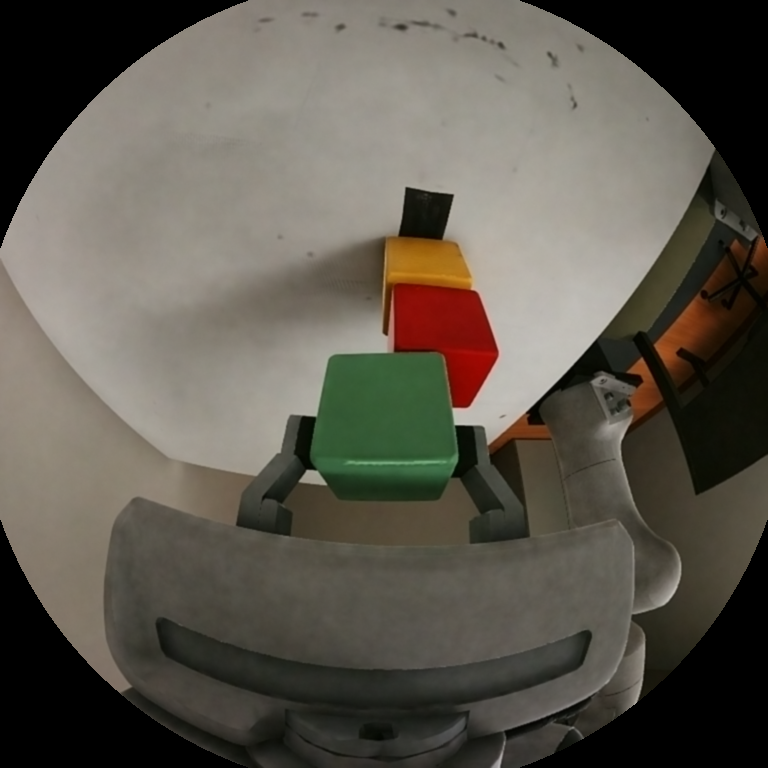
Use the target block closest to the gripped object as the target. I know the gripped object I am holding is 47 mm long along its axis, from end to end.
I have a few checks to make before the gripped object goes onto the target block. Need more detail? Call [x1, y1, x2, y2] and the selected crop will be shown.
[230, 260, 620, 650]
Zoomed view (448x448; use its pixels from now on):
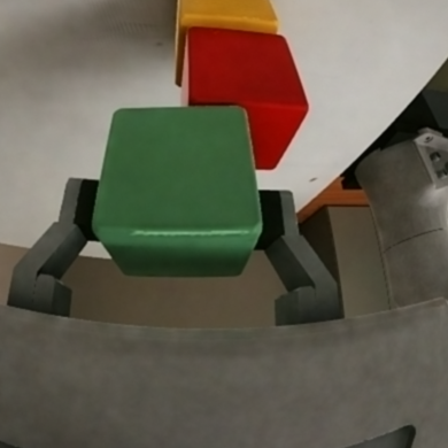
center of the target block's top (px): (239, 142)
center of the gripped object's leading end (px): (181, 146)
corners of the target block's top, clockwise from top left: (188, 100), (312, 108), (275, 172), (179, 169)
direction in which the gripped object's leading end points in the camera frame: [0.02, -0.78, 0.63]
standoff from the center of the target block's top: 2.3 mm
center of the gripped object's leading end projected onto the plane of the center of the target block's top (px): (181, 141)

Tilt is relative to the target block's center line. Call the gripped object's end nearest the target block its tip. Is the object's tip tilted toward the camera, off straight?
No.

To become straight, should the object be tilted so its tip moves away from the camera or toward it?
It should be tilted so its tip moves toward the camera.

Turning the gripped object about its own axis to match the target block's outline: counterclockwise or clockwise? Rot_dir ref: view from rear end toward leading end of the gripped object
clockwise

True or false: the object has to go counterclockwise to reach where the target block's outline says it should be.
False.

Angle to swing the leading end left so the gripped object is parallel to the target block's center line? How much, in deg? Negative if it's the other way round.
0

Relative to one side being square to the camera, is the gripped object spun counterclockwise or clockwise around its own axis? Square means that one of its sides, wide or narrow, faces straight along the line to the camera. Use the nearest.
counterclockwise

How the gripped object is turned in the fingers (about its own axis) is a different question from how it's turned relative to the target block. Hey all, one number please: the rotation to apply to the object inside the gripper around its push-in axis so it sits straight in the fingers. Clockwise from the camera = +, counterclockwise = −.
7°

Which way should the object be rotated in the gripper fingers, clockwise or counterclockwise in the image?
Clockwise
